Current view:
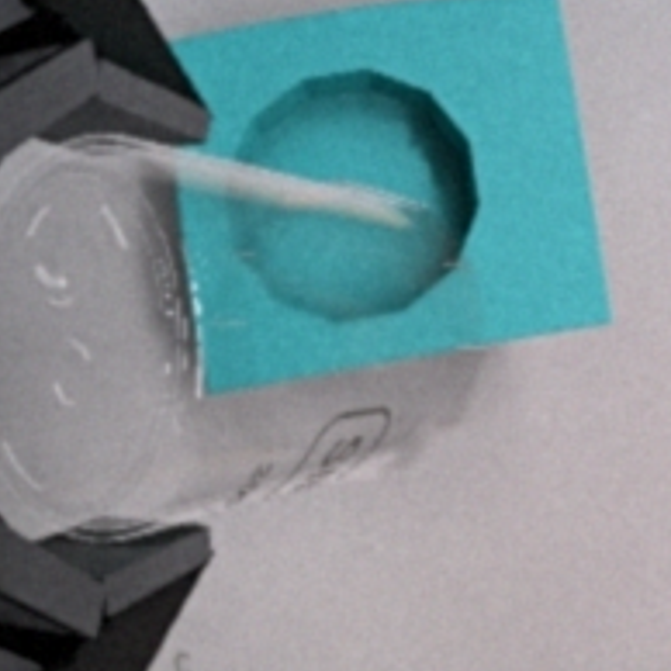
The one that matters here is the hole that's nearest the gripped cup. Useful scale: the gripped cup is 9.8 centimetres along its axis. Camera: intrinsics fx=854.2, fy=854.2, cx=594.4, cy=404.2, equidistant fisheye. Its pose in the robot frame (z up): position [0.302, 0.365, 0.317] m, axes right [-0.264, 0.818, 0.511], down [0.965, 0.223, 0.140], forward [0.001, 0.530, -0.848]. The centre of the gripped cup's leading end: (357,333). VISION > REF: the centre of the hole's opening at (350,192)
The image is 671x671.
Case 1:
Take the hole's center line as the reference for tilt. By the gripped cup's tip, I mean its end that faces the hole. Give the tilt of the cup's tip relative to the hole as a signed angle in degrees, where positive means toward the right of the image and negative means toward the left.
+30.8°

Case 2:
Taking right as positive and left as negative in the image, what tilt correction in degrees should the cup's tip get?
-30.8°

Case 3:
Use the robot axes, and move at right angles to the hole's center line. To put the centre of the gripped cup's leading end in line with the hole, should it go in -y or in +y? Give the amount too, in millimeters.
14.2 mm -y

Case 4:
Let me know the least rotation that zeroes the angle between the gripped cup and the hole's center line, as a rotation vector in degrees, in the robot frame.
[-29, -9, -3]

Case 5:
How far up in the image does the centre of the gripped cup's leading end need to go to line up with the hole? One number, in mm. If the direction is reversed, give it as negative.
42.1

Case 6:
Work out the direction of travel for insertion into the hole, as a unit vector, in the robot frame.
[0.00, 0.31, -0.95]

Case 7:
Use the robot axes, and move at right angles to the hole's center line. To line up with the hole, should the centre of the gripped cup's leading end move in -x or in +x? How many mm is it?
39.5 mm -x

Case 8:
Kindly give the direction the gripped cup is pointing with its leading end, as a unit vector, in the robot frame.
[-0.15, 0.73, -0.66]

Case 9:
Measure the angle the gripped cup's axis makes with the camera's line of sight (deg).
33.4

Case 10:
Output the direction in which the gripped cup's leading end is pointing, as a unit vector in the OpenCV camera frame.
[0.30, -0.08, 0.95]

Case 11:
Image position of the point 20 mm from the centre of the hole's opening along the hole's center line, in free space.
(346,179)

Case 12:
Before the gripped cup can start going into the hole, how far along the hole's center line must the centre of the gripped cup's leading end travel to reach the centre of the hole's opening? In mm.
Unclear from nearly end-on: roughly 19 to 46 mm. A look from the side would settle it.

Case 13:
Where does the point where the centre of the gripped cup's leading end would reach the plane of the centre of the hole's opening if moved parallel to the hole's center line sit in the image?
(361,334)

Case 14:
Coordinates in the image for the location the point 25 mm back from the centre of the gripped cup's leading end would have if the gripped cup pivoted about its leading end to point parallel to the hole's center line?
(352,331)
